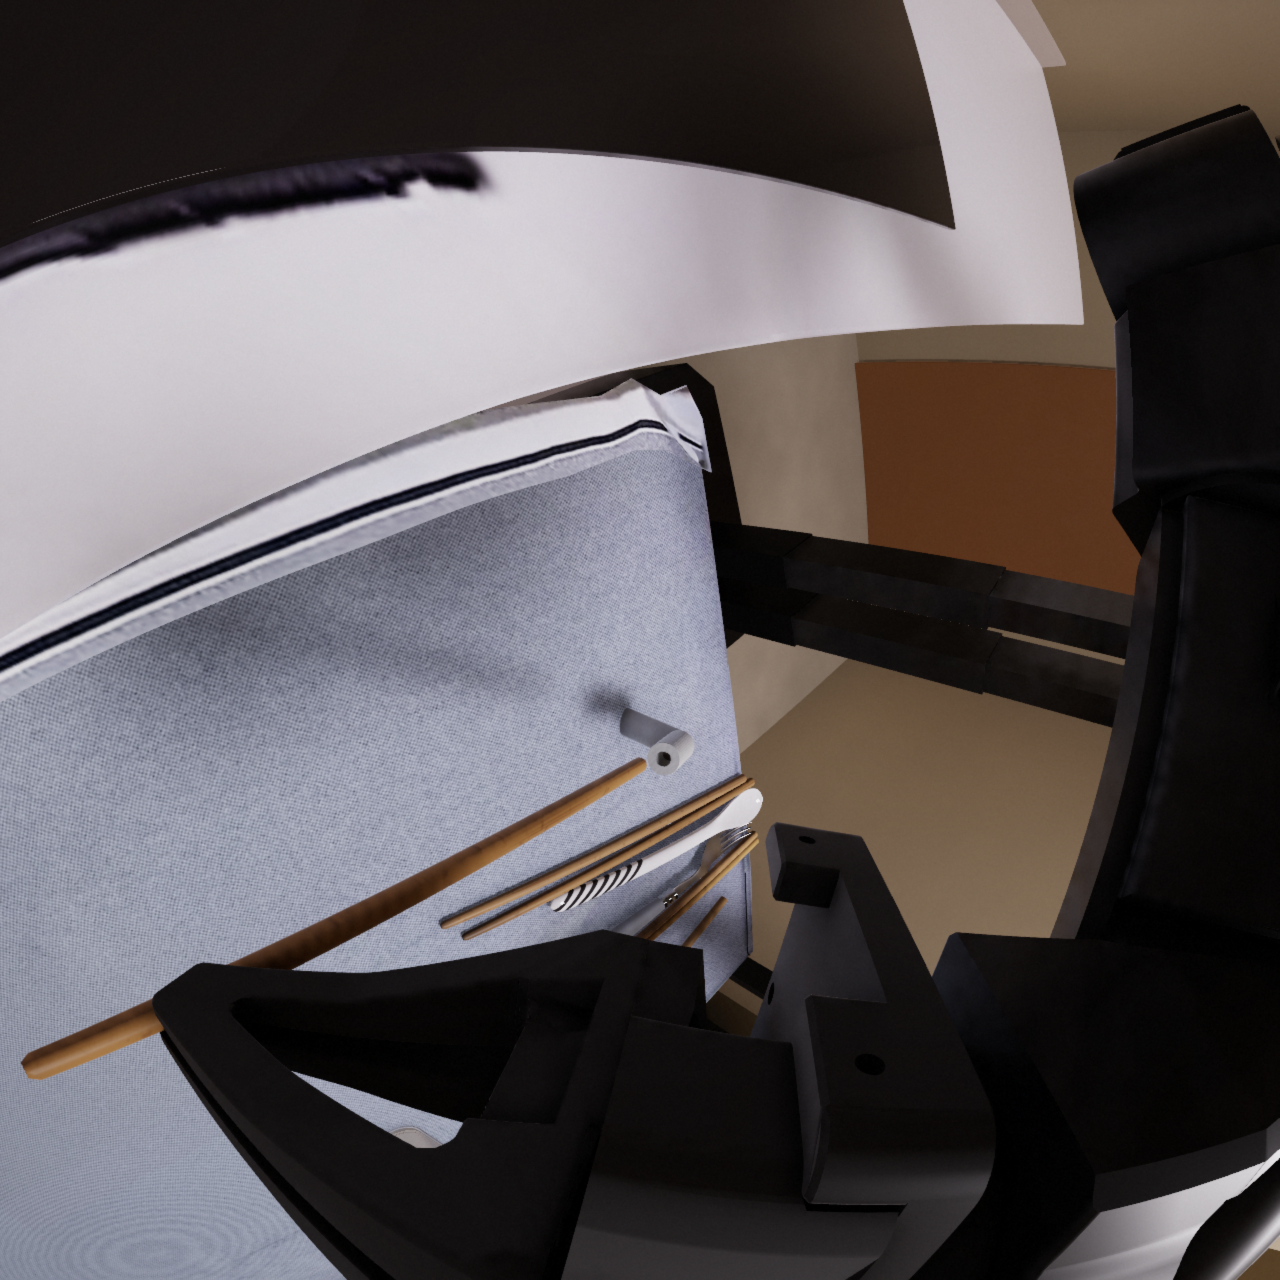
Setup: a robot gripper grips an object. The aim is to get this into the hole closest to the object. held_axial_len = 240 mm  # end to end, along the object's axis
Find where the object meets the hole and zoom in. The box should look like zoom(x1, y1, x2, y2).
zoom(600, 690, 700, 790)
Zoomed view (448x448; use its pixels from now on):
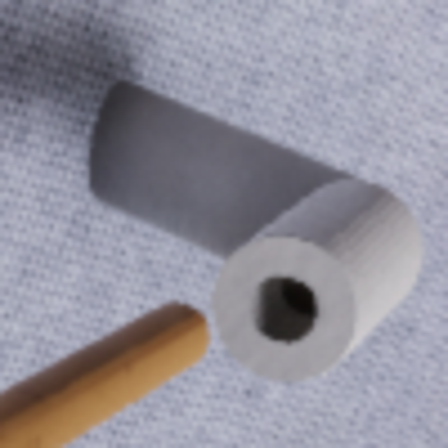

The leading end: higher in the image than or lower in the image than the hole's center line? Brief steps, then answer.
Leading end at [181, 332], hole at [283, 309]
Gap along the axis ≈ 28.6 mm
Pushed straight in, it lands at [264, 267]
Its miss has a component of 40.3 px toward the top of the picture
Scale that way ≈ 9.2 px/mm
Offset = 40.3 / 9.2 = 4.4 mm
=> Higher

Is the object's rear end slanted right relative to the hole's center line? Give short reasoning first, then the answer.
Leading end at [181, 332]
30 mm back along its center line: [49, 409]
If it were straight, that would be at [74, 415]
The difference has a component of 26.0 px left
At about 11.0 px/mm, that's 26.0 / 11.0 = 2.4 mm
Its rear end leans asin(2.4 / 30) = 5° that way, so its leading end points right
=> No

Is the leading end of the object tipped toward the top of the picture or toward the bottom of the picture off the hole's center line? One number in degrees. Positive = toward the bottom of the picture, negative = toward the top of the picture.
1

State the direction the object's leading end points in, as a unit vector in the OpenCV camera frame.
[0.38, -0.04, 0.92]

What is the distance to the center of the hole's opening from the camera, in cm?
29.8 cm
